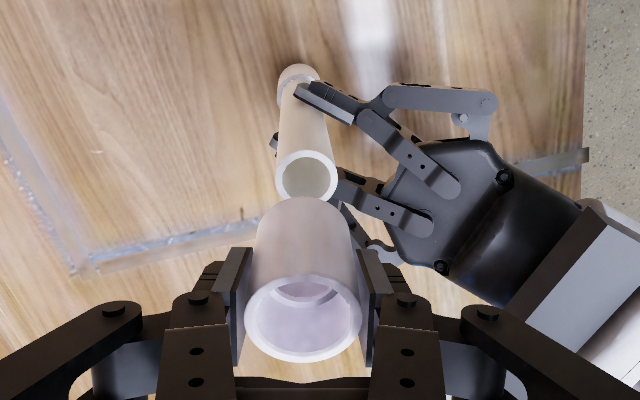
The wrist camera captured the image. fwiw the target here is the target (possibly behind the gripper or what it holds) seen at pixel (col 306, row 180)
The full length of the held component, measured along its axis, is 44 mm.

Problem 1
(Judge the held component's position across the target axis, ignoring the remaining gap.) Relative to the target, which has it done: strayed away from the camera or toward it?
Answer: away

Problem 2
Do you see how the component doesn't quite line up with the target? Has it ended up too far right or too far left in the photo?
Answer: It's ended up too far left.

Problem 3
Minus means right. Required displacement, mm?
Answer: -2.3 mm

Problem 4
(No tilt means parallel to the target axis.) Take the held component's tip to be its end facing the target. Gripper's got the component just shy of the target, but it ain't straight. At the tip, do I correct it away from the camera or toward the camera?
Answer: Away

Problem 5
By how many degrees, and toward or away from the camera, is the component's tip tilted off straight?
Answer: 2.8 degrees, toward the camera.

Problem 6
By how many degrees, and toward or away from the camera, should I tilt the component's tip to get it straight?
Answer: 2.8 degrees, away from the camera.
